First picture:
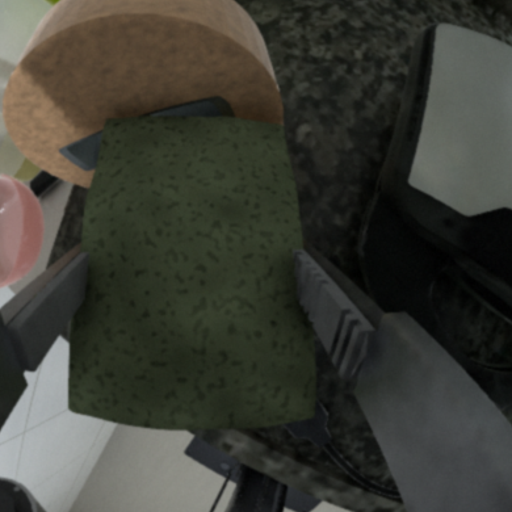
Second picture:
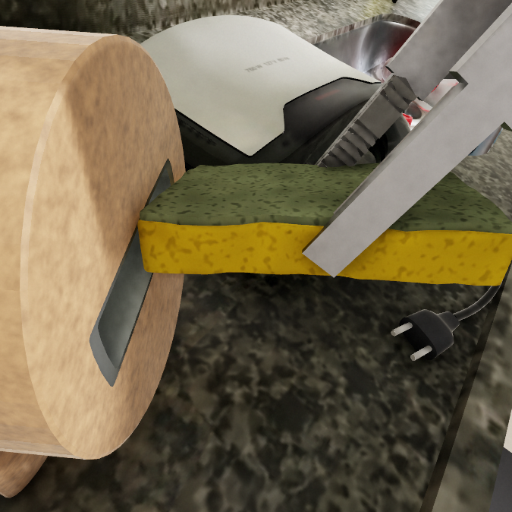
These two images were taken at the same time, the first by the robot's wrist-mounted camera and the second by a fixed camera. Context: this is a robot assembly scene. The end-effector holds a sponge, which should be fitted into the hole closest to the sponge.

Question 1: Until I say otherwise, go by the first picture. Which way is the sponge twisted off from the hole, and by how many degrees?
Clockwise, 21°
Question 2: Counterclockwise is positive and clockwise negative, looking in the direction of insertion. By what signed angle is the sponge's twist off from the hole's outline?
-21°
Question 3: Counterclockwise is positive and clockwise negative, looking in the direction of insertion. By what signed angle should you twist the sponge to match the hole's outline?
+21°
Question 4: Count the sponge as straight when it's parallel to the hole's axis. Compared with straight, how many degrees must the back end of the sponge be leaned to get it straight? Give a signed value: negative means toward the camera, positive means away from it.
+4°
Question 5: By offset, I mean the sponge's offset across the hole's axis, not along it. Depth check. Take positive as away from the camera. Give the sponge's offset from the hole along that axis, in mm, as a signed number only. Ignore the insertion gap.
-11.5
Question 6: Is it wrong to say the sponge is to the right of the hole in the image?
No
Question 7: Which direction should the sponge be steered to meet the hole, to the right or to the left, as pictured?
It should be steered to the left.
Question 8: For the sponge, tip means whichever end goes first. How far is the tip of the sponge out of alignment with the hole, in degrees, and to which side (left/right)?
2 degrees, right
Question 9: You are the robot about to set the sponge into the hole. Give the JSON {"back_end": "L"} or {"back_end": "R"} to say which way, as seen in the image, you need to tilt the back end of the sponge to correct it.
{"back_end": "R"}
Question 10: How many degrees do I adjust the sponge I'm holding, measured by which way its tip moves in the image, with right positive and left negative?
-2°
